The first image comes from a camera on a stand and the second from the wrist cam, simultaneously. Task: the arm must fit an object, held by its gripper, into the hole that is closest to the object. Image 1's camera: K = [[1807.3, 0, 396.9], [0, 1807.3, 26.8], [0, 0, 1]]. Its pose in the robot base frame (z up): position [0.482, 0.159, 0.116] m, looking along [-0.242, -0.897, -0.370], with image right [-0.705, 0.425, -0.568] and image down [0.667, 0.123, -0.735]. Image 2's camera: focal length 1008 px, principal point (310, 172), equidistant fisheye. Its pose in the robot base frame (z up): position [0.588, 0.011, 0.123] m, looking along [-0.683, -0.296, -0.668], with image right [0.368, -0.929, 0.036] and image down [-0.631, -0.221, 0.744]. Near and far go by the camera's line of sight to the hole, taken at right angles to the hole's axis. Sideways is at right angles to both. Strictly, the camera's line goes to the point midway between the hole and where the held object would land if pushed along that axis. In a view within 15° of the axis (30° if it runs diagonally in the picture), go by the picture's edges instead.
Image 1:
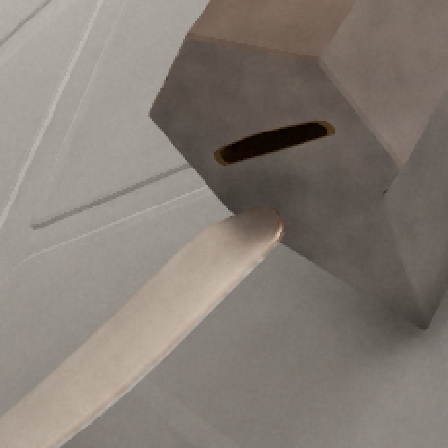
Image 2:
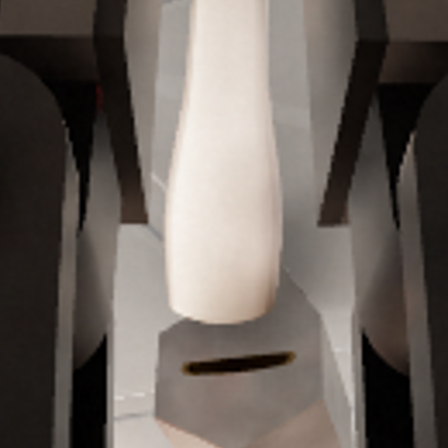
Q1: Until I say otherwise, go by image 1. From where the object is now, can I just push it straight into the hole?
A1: Not yet. Tilt the object's tail end 14 degrees to the right and 8 degrees toward the viewer, pivoting on its leading end. Move the object 4 mm to the left and 1 mm toward the viewer. Then push it straight in.
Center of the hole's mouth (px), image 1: (271, 141)
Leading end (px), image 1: (267, 210)
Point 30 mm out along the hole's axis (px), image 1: (150, 334)
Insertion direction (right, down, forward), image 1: [0.37, -0.63, 0.68]
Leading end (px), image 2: (222, 320)
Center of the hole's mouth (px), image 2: (237, 364)
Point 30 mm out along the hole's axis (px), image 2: (187, 259)
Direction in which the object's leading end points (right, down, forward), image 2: [-0.07, 0.55, 0.84]
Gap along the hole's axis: 8 mm
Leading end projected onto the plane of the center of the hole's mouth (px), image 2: (233, 344)
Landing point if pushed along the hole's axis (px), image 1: (295, 165)
